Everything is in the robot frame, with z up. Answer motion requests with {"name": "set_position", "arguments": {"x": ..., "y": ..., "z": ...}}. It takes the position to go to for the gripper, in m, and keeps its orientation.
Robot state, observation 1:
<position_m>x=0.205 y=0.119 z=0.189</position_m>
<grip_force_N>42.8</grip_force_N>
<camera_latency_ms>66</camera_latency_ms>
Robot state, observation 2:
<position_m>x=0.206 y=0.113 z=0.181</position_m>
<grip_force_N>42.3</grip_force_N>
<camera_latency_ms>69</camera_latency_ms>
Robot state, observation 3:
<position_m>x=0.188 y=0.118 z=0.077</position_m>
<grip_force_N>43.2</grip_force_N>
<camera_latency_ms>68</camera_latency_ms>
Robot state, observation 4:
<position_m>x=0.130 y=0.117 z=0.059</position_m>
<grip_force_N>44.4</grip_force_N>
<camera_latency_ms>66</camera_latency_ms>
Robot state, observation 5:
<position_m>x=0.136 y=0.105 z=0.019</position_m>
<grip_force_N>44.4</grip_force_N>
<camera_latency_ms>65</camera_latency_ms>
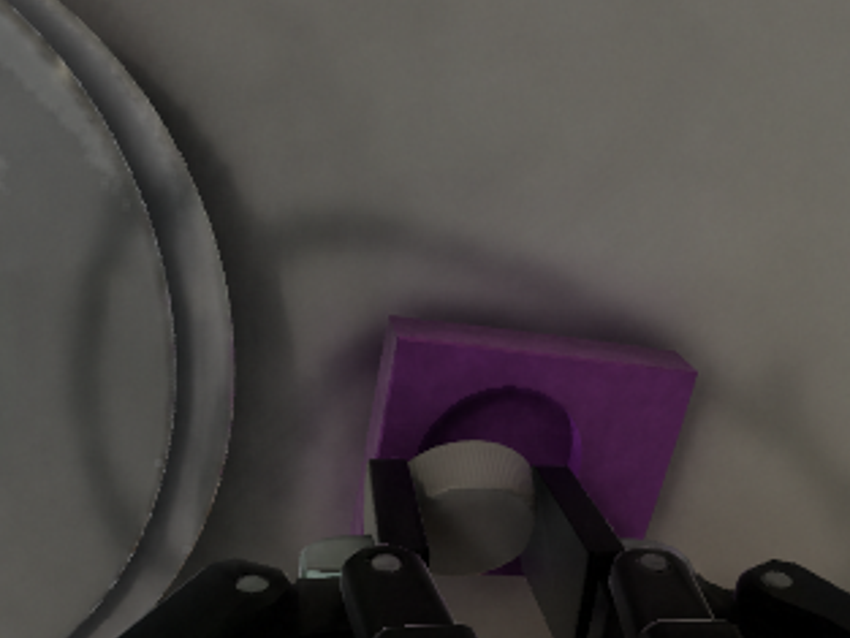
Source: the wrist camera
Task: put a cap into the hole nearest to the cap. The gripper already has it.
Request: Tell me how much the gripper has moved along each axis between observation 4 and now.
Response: x=0.006 y=-0.012 z=-0.040
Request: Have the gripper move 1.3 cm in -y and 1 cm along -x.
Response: {"name": "set_position", "arguments": {"x": 0.126, "y": 0.092, "z": 0.019}}
